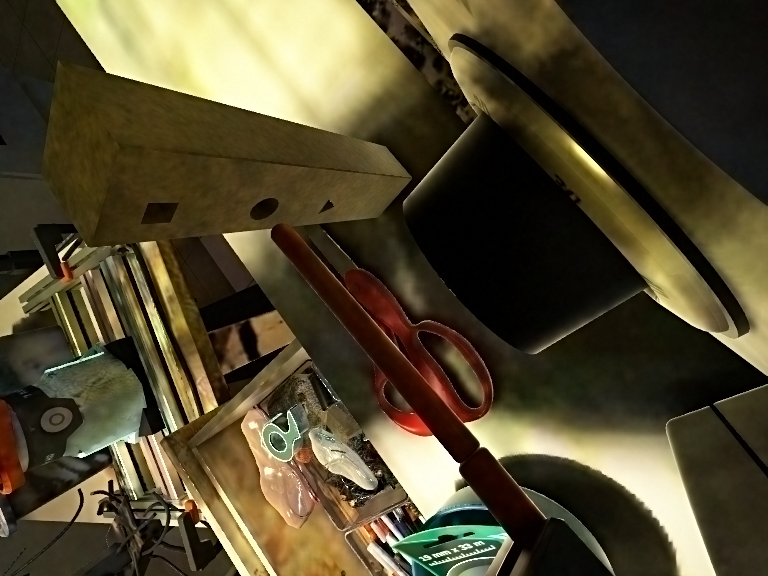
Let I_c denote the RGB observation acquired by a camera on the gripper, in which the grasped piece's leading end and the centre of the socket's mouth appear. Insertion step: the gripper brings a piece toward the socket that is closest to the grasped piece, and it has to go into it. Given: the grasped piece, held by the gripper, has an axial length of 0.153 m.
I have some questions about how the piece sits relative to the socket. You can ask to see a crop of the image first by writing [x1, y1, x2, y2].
[240, 180, 360, 300]
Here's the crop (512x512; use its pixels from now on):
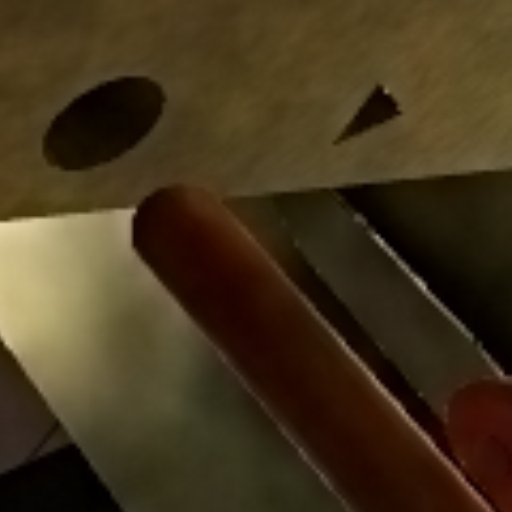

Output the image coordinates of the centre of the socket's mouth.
[105, 124]

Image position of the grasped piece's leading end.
[166, 214]

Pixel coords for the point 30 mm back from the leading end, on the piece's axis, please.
[352, 436]

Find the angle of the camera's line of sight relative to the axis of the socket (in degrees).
61°

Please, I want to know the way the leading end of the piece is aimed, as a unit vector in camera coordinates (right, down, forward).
[-0.63, -0.69, 0.36]

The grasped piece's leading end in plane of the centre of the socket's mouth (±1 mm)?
no

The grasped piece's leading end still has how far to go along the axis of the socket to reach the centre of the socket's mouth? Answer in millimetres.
8.3 mm

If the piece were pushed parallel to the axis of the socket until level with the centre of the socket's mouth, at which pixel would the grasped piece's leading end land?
[114, 146]

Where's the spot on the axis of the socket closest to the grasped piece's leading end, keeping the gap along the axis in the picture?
[158, 194]

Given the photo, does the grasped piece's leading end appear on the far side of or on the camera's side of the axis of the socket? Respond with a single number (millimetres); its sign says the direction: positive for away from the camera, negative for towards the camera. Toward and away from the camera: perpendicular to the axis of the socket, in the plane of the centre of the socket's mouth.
4.1

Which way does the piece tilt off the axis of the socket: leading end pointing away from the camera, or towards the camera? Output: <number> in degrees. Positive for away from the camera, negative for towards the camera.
14

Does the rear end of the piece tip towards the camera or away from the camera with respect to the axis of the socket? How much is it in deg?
towards, 14°
